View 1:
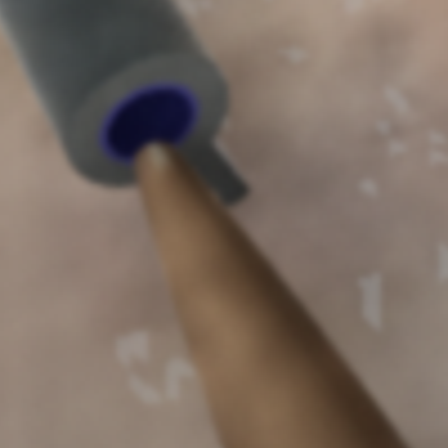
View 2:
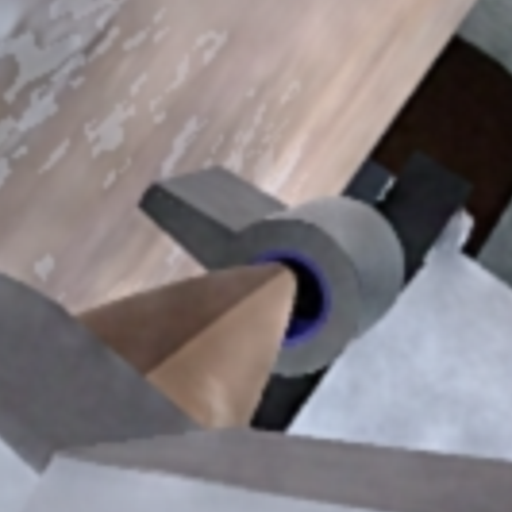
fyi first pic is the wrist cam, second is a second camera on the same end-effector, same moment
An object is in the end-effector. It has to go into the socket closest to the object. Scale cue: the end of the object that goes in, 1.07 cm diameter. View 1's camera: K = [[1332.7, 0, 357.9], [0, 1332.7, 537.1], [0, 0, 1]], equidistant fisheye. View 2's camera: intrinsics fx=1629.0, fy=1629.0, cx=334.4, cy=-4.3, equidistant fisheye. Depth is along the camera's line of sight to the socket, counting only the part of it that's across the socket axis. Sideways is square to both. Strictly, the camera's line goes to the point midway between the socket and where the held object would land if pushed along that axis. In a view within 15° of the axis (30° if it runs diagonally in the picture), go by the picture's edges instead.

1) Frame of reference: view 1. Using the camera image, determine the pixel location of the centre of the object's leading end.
(152, 153)
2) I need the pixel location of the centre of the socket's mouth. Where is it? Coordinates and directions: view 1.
(149, 124)
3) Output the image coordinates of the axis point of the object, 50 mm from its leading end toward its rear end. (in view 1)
(301, 434)
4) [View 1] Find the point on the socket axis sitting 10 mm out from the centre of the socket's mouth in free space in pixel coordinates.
(178, 173)
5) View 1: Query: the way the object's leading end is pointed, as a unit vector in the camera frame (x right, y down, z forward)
[-0.43, -0.80, 0.42]
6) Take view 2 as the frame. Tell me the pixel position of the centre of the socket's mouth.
(282, 298)
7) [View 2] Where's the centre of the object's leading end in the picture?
(276, 282)
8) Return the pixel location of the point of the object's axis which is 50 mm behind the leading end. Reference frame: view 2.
(192, 356)
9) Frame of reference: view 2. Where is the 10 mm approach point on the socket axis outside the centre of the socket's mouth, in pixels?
(265, 308)
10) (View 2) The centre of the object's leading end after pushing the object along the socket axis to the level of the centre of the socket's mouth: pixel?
(281, 279)
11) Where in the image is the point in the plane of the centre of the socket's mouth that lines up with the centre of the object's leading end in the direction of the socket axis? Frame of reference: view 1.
(143, 139)
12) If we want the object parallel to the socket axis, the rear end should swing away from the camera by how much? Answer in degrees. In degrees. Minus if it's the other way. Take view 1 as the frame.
3
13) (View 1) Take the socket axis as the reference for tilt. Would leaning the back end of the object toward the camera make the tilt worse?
Yes
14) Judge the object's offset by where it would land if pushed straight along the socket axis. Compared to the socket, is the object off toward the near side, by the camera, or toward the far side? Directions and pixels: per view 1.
Toward the far side, 2.2 mm.
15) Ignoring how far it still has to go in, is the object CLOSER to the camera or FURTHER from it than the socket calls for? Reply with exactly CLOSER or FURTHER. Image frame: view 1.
FURTHER
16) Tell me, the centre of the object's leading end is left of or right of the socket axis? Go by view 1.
left
